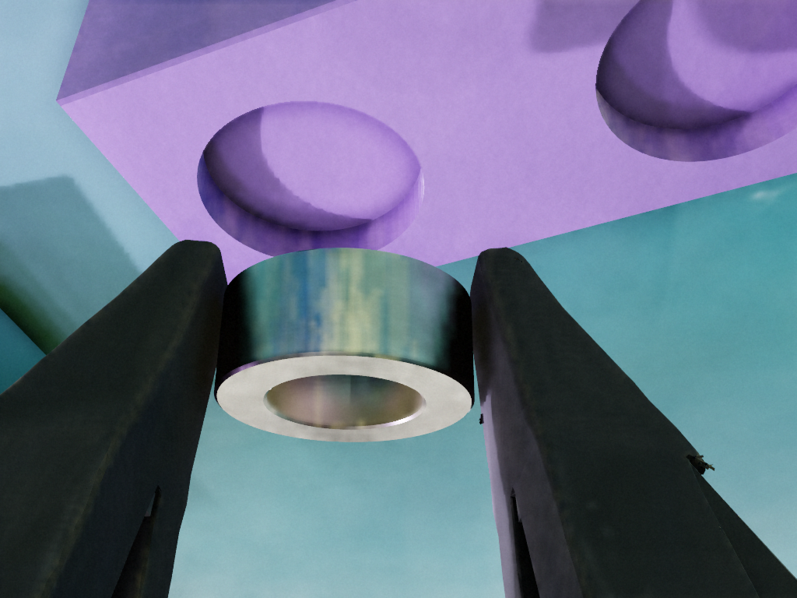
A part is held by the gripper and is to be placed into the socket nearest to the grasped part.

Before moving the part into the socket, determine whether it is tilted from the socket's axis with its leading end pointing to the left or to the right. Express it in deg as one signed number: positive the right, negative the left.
0
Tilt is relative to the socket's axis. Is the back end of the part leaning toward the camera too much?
No
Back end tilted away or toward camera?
away
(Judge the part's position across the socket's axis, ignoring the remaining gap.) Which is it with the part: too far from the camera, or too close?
Too close to the camera, 12.2 mm.
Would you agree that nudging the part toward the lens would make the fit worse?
Yes
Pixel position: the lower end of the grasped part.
(348, 307)
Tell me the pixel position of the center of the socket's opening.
(311, 190)
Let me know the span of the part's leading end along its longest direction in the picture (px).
248 px
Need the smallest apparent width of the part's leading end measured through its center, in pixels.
108 px
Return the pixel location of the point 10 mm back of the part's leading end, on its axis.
(345, 400)
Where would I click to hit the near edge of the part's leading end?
(353, 246)
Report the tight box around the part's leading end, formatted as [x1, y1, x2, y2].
[224, 246, 471, 354]
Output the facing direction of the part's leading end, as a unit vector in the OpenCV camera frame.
[0.01, -0.90, 0.44]
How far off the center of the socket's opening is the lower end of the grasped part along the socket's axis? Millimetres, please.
28.5 mm
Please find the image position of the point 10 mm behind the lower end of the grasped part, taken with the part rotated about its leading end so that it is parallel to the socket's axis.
(346, 390)
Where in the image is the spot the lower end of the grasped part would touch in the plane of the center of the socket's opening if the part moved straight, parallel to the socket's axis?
(352, 120)
